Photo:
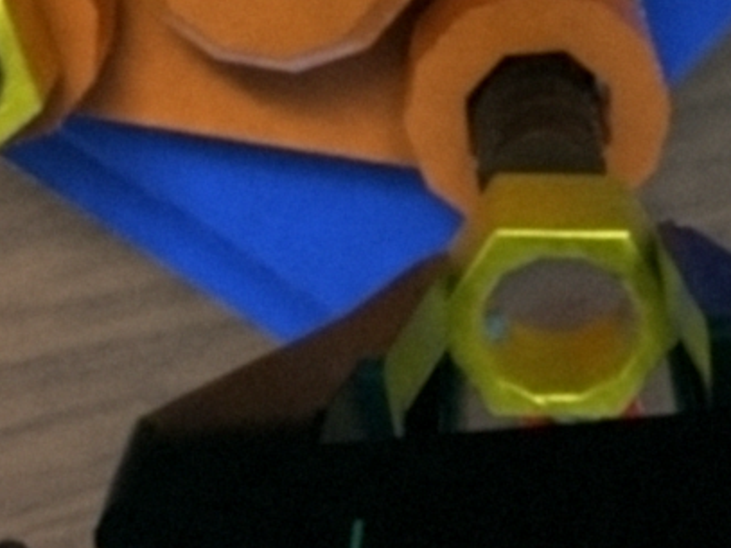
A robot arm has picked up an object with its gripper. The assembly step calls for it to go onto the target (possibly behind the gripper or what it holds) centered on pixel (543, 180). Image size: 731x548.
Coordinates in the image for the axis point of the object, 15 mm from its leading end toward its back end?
(558,324)

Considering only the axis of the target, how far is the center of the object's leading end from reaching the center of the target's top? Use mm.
20.1 mm

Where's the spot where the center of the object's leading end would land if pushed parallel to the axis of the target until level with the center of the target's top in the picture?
(545,198)

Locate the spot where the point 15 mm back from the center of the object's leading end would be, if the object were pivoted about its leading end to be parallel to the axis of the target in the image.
(566,324)

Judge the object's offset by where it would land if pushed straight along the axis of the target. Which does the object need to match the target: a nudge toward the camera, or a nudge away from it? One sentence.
It needs a nudge toward the camera.

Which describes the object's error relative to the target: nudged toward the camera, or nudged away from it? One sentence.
It's nudged away from the camera.

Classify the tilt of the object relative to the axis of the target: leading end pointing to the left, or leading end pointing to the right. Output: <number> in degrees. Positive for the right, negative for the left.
3.7

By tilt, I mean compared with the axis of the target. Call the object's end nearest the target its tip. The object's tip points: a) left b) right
b
